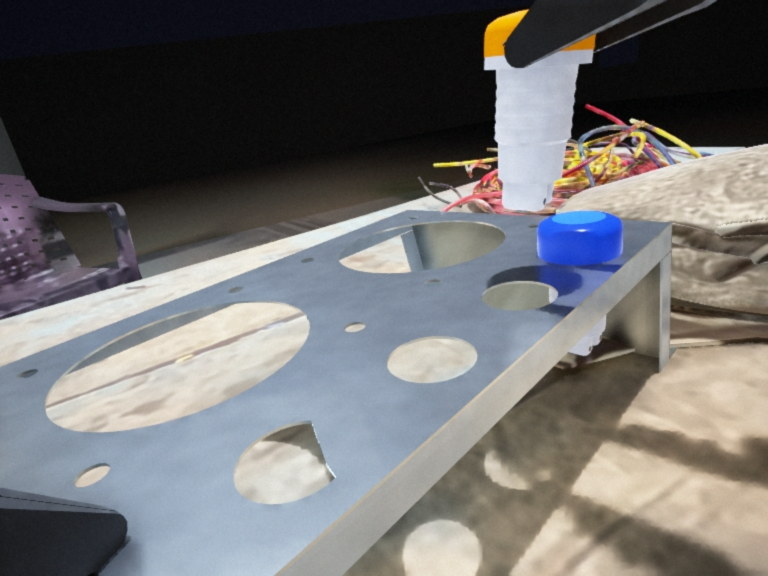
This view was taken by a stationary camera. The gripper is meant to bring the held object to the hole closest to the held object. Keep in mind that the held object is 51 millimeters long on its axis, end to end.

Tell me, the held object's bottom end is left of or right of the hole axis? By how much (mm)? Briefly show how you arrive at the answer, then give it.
Bottom at [527, 206], hole at [518, 294]
Gap along the axis ≈ 23.0 mm
Pushed straight in, it lands at [530, 278]
Its miss has a component of 12.7 px right
Scale that way ≈ 3.44 px/mm
Offset = 12.7 / 3.44 = 3.7 mm
Answer: right, 3.7 mm
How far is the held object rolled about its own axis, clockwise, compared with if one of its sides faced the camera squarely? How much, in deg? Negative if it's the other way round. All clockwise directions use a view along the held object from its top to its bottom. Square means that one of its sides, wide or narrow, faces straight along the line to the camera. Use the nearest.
15
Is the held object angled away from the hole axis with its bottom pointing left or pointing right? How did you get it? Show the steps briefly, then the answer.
Bottom at [527, 206]
30 mm back along its center line: [534, 97]
If it were straight, that would be at [522, 98]
The difference has a component of 11.9 px right
At about 3.88 px/mm, that's 11.9 / 3.88 = 3.1 mm
Its top leans asin(3.1 / 30) = 6° that way, so its bottom points left
Answer: left
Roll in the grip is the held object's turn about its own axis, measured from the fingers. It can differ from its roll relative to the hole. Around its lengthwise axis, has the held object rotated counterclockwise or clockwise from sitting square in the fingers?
counterclockwise
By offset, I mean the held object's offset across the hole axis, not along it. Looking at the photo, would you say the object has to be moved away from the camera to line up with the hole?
No
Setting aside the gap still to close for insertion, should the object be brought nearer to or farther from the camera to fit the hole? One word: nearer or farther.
nearer
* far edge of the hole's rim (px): [518, 281]
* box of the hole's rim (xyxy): [481, 280, 557, 310]
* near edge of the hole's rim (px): [519, 310]
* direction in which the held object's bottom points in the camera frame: [0.06, 0.91, 0.41]
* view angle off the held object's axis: 75°
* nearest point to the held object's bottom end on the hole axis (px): [514, 218]
